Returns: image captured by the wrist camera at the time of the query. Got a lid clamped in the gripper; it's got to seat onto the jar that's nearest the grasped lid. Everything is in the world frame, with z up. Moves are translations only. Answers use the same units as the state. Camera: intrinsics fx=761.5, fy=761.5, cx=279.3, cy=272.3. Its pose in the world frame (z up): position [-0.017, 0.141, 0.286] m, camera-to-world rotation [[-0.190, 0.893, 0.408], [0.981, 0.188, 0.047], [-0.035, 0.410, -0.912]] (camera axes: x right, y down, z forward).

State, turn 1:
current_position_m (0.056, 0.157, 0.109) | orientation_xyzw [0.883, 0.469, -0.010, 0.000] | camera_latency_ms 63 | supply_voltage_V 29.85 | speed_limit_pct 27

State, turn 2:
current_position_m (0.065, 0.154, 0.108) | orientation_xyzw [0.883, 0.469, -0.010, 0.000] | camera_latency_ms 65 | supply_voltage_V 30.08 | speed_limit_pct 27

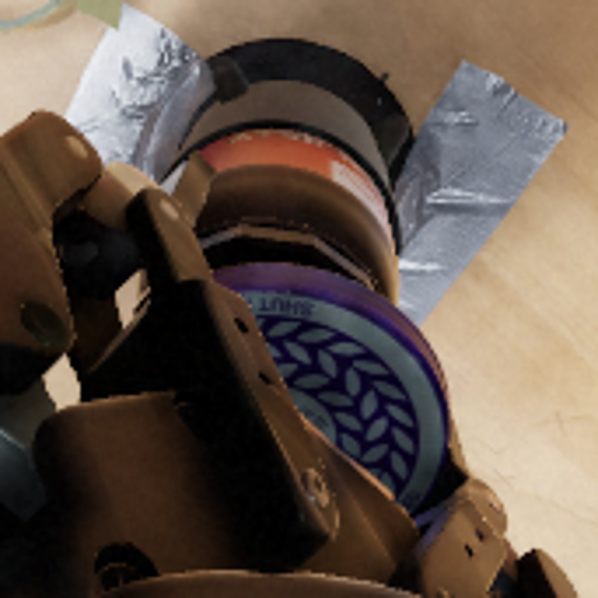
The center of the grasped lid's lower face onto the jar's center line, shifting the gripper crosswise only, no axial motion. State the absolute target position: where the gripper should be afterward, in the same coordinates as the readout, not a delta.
(0.068, 0.150, 0.108)

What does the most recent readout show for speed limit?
27%

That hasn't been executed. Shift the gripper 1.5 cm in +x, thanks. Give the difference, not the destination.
(0.015, 0.000, 0.000)
